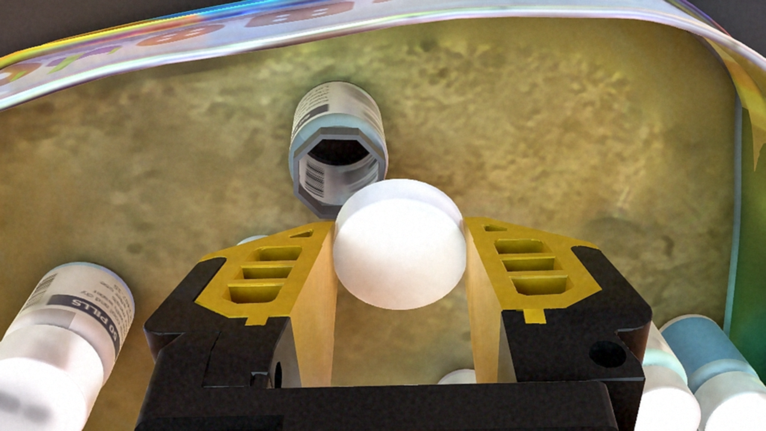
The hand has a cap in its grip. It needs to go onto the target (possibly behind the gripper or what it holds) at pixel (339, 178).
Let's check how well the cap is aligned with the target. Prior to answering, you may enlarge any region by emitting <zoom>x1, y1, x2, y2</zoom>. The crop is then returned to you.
<zoom>210, 70, 560, 420</zoom>
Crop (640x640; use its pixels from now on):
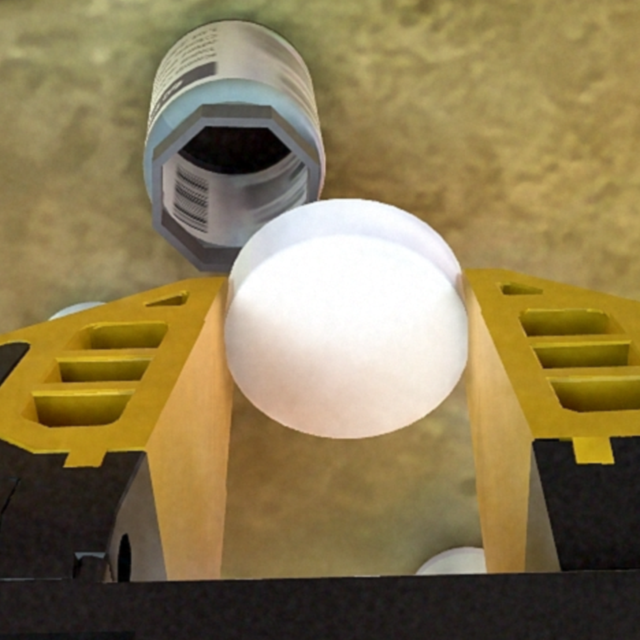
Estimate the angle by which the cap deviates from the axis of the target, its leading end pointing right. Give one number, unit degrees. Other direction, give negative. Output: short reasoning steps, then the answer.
Leading end at [346, 299]
10 mm back along its center line: [346, 342]
If it were straight, that would be at [351, 332]
The difference has a component of 5.9 px left
At about 7.52 px/mm, that's 5.9 / 7.52 = 0.8 mm
Its tail end leans asin(0.8 / 10) = 5° that way, so its leading end points right
=> 5
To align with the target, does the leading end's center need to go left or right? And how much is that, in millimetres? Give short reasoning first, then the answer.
Leading end at [346, 299], target at [235, 197]
Gap along the axis ≈ 30.0 mm
Pushed straight on, it lands at [331, 216]
Its miss has a component of 93.5 px right
Scale that way ≈ 6.39 px/mm
Offset = 93.5 / 6.39 = 14.6 mm
=> Left, 14.6 mm
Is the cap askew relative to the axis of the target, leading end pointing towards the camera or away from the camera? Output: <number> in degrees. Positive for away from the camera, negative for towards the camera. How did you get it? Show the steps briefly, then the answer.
If it were straight, the cap would be seen about 26° from end-on
It's seen about 35° from end-on
Its tail end leans 35 - 26 = 9° away from the camera, so its leading end points towards the camera
=> -9
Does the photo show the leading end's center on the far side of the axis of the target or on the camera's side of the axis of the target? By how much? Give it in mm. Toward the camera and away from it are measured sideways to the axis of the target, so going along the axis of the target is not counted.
Far side, 4.8 mm
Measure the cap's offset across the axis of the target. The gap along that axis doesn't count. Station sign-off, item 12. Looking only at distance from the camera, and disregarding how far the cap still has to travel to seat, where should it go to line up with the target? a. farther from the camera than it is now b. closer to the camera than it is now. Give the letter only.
b
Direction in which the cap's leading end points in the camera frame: [0.01, -0.55, 0.84]
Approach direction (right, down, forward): [-0.06, -0.42, 0.91]
